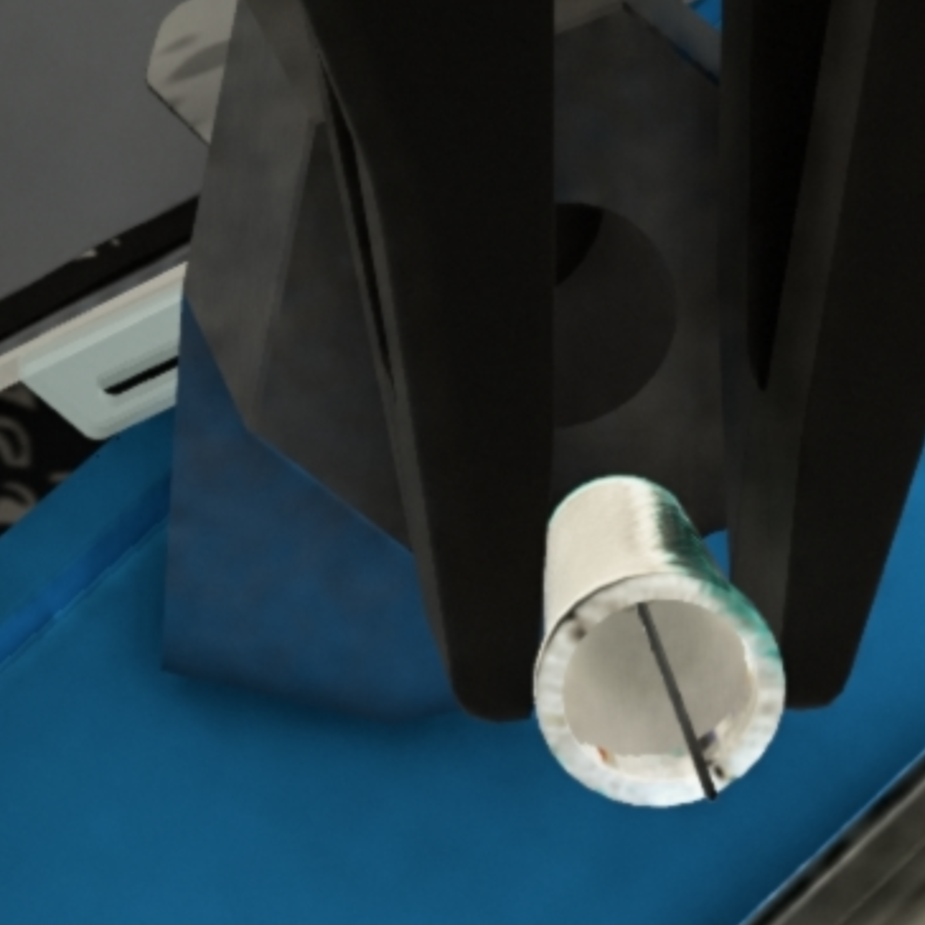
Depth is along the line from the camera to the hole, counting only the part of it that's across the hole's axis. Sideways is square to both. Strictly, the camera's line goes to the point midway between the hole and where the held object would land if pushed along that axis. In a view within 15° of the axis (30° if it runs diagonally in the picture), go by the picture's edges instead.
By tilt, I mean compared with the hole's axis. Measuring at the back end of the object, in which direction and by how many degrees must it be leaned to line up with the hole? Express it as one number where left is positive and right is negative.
-4.4°
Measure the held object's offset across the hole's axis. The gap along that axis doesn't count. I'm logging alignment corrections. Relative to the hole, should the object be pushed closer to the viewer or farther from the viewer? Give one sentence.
It should be pushed closer to the viewer.
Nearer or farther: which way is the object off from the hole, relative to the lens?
Farther
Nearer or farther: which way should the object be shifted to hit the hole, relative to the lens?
Nearer
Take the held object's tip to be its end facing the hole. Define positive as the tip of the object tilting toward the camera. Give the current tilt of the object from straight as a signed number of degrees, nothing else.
-3.4
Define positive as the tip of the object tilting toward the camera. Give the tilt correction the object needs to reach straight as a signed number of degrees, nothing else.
3.4
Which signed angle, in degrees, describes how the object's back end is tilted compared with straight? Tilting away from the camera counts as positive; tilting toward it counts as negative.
-3.4°
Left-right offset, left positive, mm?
3.2 mm
